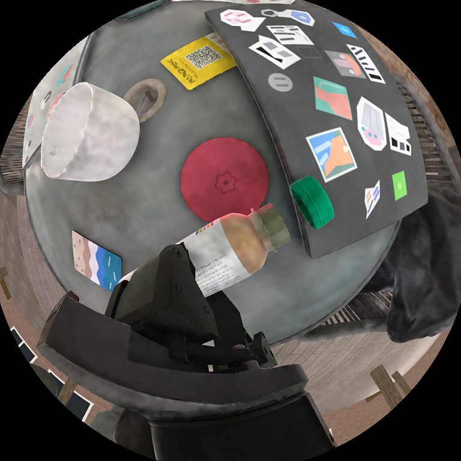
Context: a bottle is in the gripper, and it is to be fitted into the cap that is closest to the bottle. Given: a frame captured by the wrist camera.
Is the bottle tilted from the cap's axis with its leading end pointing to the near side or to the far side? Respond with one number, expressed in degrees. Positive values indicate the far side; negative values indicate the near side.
10
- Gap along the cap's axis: 21.5 mm
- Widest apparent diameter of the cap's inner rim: 44 px
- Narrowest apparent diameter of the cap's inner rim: 6 px
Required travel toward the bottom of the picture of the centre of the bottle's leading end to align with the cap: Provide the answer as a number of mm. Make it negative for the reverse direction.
-0.1
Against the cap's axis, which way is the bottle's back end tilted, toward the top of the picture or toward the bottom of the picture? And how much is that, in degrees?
0°
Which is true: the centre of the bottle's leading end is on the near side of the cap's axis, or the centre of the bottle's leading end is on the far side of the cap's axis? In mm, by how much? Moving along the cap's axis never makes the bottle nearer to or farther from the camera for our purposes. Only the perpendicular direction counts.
Hard to tell from this view: probably between 10.0 mm to the near side and 13.0 mm to the far side. A closer look or another angle would help.
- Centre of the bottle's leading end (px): (279, 221)
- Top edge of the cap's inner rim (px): (291, 189)
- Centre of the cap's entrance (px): (302, 207)
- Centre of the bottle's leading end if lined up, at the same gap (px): (279, 221)
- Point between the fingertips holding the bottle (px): (194, 263)
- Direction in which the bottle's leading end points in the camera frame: [0.86, -0.49, -0.12]
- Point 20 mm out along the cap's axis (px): (281, 220)
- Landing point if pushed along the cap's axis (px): (302, 208)
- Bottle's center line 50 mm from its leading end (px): (226, 251)
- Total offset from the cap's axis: 3.7 mm
